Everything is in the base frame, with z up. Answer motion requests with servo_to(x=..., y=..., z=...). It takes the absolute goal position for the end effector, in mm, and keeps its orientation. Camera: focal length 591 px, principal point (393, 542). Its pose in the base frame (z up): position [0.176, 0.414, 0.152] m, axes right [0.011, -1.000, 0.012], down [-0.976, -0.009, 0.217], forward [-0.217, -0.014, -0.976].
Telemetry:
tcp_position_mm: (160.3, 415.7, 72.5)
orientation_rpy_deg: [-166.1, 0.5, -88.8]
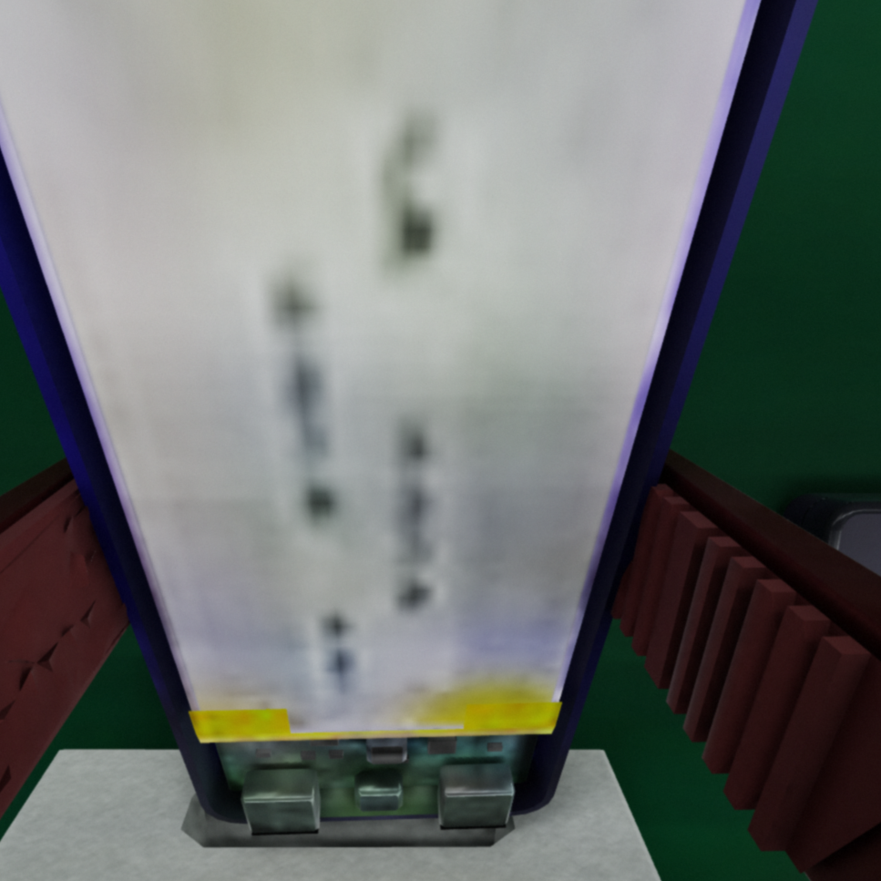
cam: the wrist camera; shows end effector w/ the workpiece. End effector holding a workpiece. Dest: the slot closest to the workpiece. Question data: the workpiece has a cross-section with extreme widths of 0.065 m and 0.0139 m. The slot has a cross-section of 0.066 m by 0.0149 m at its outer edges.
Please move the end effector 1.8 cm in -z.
servo_to(x=160.3, y=415.7, z=54.5)
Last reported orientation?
[-166.1, 0.5, -88.8]
